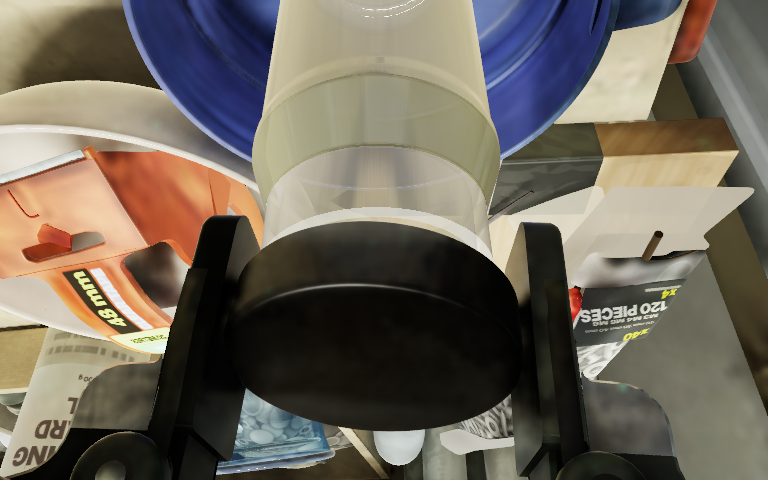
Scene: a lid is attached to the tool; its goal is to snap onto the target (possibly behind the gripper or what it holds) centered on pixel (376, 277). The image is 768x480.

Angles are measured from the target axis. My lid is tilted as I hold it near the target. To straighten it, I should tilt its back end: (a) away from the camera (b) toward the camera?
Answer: a

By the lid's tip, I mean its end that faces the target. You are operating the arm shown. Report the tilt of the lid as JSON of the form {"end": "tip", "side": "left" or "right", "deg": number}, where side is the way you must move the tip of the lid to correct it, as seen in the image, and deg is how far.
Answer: {"end": "tip", "side": "left", "deg": 4}

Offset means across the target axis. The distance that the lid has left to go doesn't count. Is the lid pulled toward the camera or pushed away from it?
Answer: pushed

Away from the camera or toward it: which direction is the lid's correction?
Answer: Toward the camera.
